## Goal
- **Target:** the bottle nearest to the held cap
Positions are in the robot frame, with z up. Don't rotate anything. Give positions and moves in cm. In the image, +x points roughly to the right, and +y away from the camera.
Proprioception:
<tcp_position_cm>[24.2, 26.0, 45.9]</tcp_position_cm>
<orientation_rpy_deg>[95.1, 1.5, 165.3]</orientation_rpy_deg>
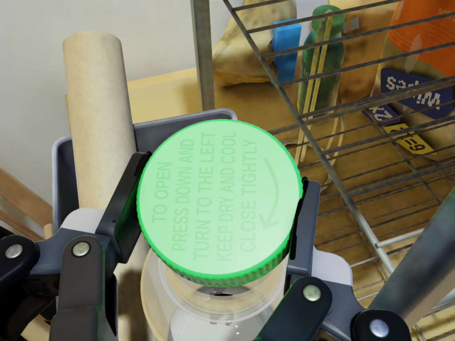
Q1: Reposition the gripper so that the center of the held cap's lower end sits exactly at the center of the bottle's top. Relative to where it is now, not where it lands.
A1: [0.0, -0.6, -1.4]
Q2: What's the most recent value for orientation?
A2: [95.1, 1.5, 165.3]
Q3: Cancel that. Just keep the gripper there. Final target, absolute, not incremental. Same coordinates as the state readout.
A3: [24.2, 26.0, 45.9]
